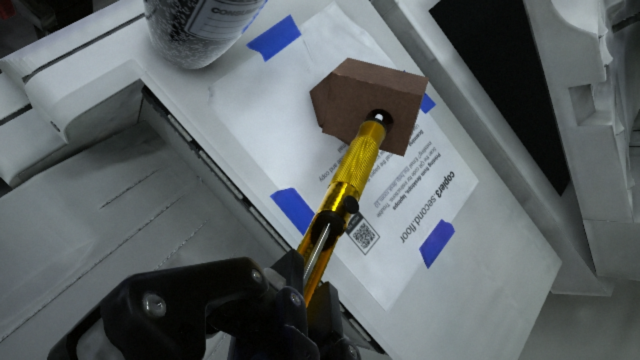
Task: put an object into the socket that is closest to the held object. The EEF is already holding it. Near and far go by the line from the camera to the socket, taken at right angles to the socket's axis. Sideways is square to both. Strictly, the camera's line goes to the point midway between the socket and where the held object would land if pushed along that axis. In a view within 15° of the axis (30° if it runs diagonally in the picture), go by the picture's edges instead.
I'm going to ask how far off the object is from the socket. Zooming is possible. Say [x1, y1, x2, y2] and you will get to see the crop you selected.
[320, 70, 430, 180]
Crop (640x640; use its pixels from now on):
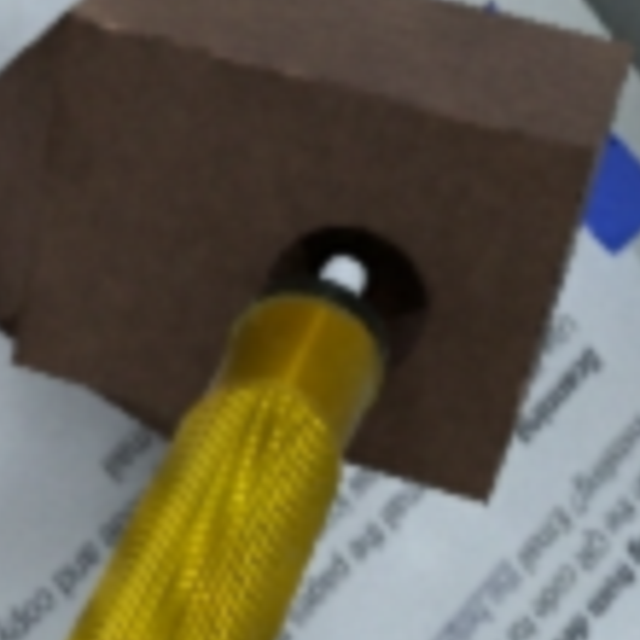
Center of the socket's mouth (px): x=345, y=305
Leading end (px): x=344, y=274
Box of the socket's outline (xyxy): [264, 226, 427, 381]
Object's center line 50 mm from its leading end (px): x=248, y=480
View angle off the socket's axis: 25°
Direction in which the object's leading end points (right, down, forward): [0.33, -0.59, 0.74]
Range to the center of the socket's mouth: 32.6 cm
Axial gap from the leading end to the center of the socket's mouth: 10 mm
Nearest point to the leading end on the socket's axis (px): x=329, y=333
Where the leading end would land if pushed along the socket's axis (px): x=360, y=247

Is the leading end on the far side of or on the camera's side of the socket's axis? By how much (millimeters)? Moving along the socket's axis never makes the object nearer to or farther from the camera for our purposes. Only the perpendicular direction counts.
Camera's side, 8 mm

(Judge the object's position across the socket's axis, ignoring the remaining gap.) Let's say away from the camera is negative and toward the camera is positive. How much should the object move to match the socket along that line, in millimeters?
-8 mm

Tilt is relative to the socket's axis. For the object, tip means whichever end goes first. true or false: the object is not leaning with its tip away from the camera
true
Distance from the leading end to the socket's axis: 9 mm
